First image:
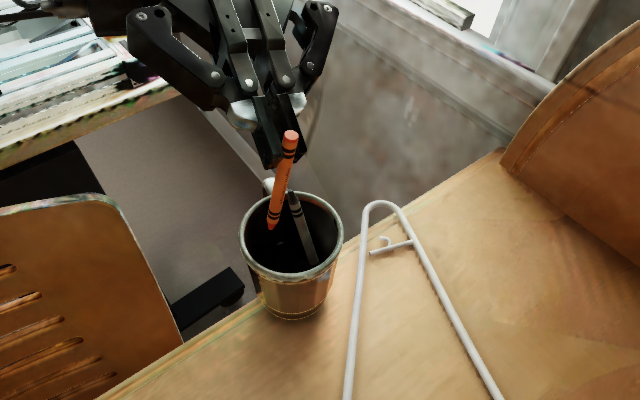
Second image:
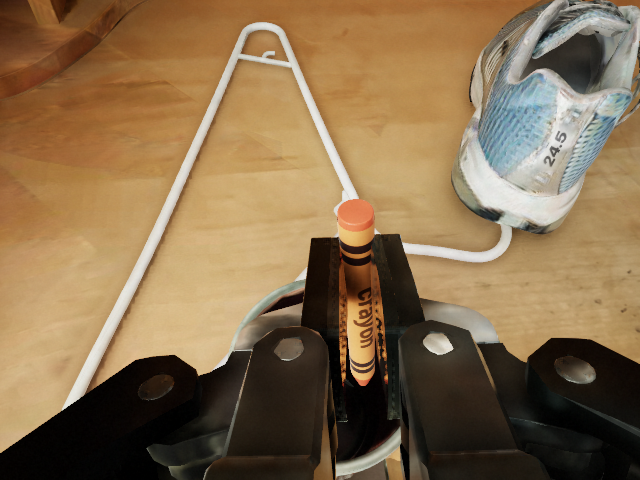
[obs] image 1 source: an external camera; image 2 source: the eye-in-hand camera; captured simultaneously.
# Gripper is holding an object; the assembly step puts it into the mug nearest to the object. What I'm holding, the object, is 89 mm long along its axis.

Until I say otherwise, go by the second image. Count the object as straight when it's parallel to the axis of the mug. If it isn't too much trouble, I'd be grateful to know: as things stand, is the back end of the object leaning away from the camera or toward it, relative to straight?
Away

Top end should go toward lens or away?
toward

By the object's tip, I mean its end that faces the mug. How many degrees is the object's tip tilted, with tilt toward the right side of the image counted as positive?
10°

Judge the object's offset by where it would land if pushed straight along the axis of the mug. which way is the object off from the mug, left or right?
right

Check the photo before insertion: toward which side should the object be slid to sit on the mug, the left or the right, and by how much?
The left, 14.1 mm

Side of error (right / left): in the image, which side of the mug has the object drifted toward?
Right

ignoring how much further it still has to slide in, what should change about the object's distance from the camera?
make it farther

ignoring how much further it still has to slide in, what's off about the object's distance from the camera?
it's too close

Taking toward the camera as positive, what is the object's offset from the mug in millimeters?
2.5 mm
